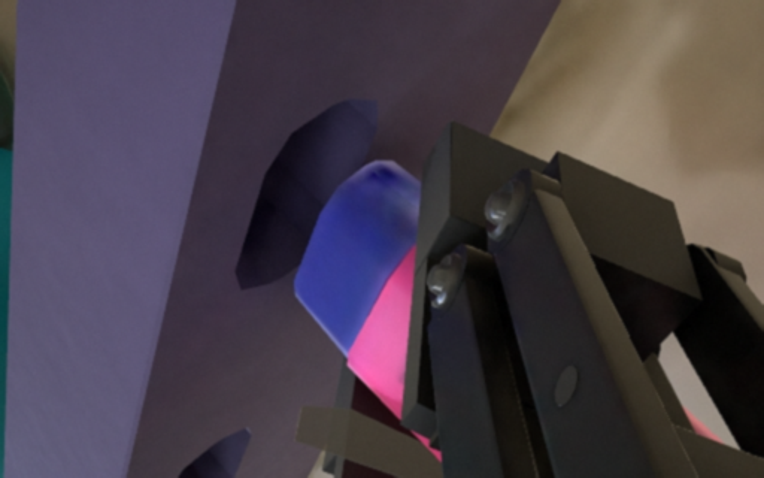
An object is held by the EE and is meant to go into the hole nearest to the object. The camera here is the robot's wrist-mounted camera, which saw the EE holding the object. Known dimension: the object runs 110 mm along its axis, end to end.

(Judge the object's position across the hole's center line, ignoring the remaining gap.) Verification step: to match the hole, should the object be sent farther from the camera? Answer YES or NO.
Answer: NO
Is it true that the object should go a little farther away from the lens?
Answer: No
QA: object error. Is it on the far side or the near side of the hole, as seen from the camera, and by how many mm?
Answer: Far side, 8 mm
